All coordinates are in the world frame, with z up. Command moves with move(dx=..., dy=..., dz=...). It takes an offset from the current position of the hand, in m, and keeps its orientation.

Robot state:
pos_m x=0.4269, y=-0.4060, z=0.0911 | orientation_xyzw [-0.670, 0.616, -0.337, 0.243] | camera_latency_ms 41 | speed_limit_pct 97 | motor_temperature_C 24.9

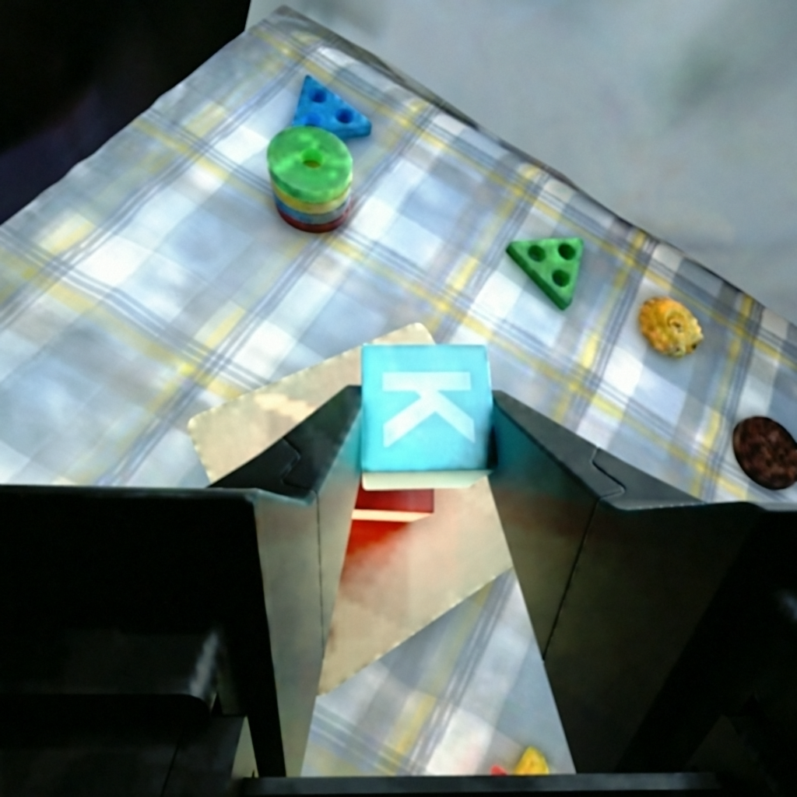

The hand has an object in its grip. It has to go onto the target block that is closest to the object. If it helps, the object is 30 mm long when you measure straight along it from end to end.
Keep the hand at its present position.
move(dx=0.0000, dy=0.0000, dz=0.0000)
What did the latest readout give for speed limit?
97%
